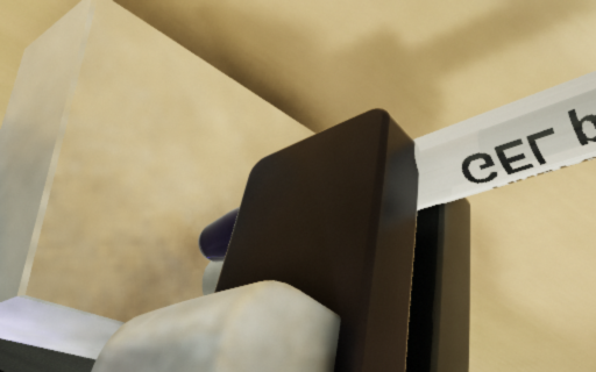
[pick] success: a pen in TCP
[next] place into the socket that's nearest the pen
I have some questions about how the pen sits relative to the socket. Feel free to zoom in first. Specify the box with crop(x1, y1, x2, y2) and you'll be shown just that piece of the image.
crop(90, 100, 330, 340)
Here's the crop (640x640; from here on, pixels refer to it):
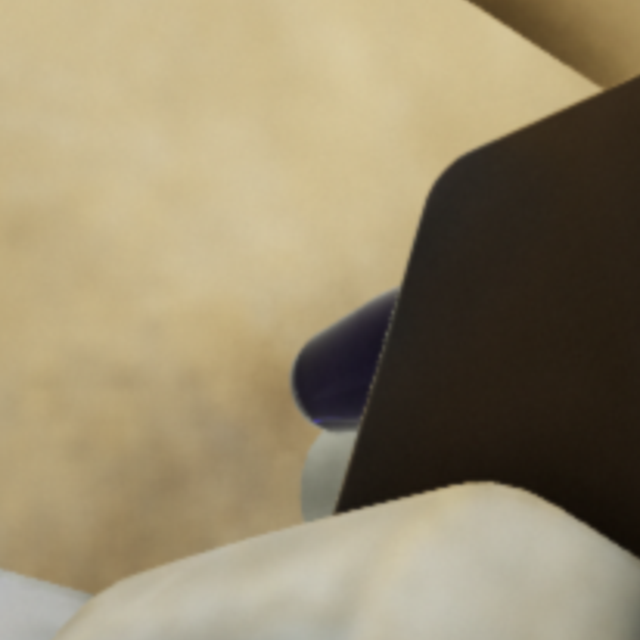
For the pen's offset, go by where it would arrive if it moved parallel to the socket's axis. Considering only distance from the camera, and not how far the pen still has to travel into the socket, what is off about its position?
It is too close to the camera
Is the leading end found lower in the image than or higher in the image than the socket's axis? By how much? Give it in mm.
higher, 7.3 mm
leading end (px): (316, 389)
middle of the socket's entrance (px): (369, 505)
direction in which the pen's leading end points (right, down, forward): [-0.76, 0.28, 0.59]
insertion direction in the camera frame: [-0.75, 0.29, 0.60]
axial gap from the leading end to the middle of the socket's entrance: 2.2 mm
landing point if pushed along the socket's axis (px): (290, 398)
